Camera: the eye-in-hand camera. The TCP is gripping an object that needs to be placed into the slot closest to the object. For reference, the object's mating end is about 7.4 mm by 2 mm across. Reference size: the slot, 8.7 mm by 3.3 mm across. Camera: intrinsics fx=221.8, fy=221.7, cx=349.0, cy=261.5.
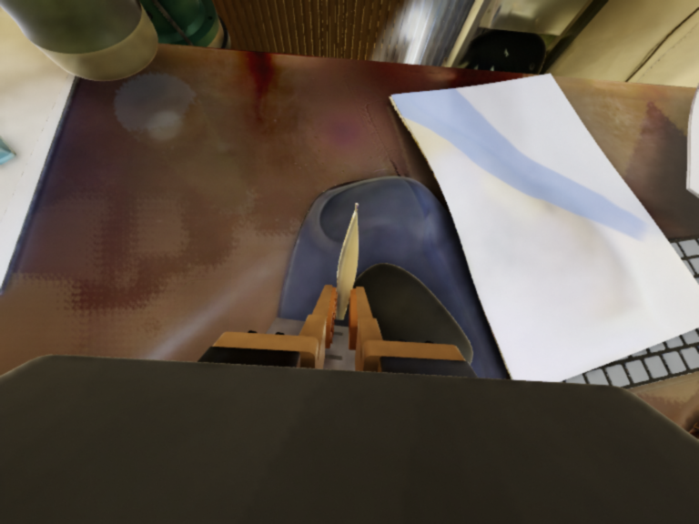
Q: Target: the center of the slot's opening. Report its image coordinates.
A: (336, 333)
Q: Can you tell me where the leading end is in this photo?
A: (339, 318)
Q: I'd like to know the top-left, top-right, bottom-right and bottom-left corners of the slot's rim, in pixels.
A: (329, 331), (343, 332), (343, 335), (328, 333)
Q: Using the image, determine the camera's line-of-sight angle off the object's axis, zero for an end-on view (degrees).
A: 46
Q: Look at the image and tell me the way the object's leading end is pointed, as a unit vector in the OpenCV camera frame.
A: [-0.13, 0.86, 0.49]
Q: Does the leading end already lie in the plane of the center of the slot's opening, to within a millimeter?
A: No
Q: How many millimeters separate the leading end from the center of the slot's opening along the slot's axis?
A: 9.6 mm
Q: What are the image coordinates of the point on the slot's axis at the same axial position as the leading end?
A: (338, 318)
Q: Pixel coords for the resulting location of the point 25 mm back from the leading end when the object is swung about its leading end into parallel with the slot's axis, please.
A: (345, 278)
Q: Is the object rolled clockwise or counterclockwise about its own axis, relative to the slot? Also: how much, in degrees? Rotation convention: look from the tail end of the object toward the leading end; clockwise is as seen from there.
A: Unclear from this view: probably between 3° clockwise and 32° counterclockwise. I'd look again from closer, or from another side.
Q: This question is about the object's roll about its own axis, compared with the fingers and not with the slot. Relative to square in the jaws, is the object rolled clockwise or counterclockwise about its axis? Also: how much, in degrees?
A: Can't tell exactly from this view: probably between 8° clockwise and 27° counterclockwise. A closer look or another angle would help.
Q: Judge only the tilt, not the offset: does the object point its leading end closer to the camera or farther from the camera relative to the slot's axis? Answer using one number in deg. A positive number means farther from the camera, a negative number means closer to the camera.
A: 17
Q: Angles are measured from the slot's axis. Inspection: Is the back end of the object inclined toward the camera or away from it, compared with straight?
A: The back end is inclined 17° toward the camera.
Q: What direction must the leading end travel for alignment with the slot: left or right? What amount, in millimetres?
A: 0.9 mm left
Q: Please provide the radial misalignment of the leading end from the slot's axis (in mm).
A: 0.9
